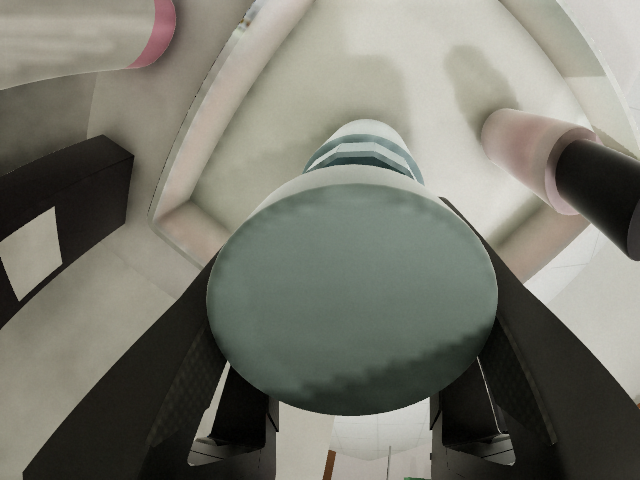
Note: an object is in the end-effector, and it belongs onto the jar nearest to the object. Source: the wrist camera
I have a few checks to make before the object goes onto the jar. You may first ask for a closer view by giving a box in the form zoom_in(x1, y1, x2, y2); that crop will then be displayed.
zoom_in(200, 110, 530, 440)
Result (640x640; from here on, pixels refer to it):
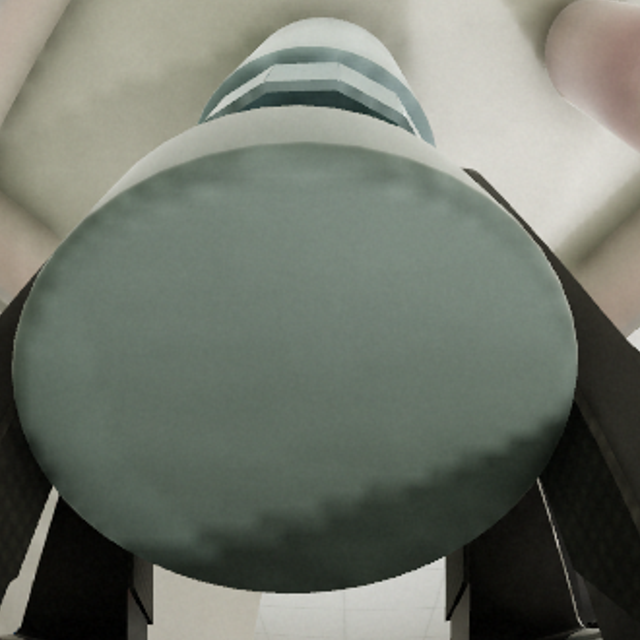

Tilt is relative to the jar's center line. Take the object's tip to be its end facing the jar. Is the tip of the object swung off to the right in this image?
No.

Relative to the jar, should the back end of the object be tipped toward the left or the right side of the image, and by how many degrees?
Toward the left side, 5.5 degrees

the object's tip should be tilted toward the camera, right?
yes
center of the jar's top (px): (307, 208)
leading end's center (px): (293, 330)
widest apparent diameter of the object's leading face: 432 px
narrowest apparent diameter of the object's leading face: 376 px
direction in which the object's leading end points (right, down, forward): [0.08, -0.41, 0.91]
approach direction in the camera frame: [0.19, -0.49, 0.85]

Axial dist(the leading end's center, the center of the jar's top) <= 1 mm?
no
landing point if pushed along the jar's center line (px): (311, 209)
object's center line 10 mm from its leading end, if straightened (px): (281, 407)
